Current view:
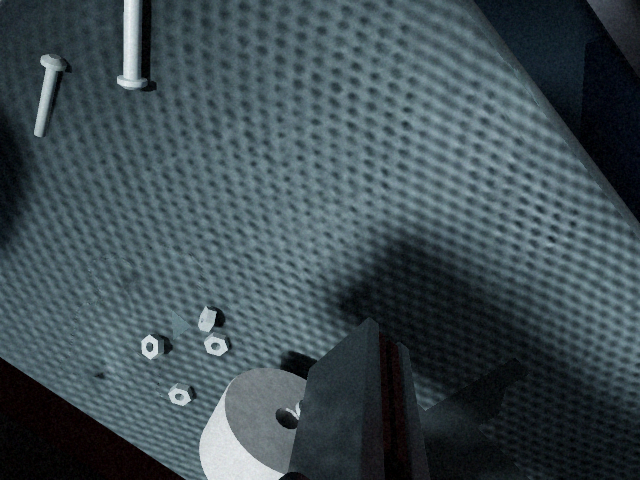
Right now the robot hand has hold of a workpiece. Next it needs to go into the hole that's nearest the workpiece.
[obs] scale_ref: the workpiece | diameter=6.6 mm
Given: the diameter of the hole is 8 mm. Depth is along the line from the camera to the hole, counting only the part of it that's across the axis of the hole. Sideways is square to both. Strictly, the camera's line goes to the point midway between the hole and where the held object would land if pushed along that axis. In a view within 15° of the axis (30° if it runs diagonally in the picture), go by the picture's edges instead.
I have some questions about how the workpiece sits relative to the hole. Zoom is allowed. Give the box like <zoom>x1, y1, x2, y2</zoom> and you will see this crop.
<zoom>250, 380, 350, 480</zoom>
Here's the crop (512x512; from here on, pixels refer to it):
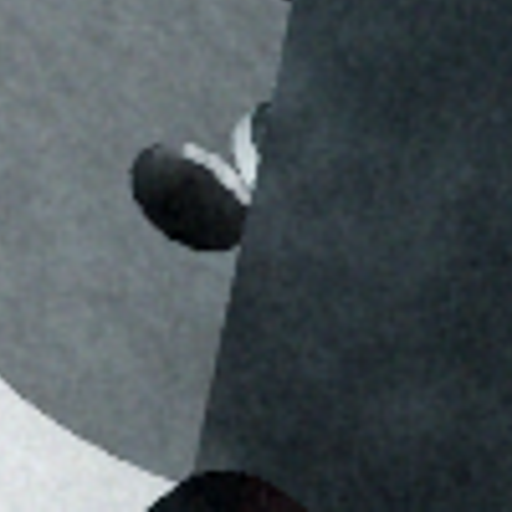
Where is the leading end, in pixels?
(263, 177)
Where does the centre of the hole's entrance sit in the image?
(192, 196)
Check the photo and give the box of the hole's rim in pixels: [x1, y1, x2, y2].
[130, 141, 253, 252]
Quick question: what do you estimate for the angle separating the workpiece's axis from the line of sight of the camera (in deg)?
55°
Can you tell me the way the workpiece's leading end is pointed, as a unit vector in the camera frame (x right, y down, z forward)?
[-0.67, 0.63, 0.39]
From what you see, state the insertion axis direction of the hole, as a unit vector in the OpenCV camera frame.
[-0.44, 0.79, 0.44]
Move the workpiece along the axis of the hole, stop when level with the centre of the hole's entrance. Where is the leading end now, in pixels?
(206, 265)
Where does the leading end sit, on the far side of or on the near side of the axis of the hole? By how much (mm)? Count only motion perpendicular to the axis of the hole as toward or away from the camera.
Near side, 4.0 mm
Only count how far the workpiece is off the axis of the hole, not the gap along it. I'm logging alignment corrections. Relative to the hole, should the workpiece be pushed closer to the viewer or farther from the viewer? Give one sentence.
It should be pushed farther from the viewer.
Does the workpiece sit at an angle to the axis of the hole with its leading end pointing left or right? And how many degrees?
Left, 16°
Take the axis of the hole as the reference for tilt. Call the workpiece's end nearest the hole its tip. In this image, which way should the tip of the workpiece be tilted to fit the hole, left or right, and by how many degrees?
Right, 16 degrees
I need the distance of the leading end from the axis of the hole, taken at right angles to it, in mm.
4.9 mm
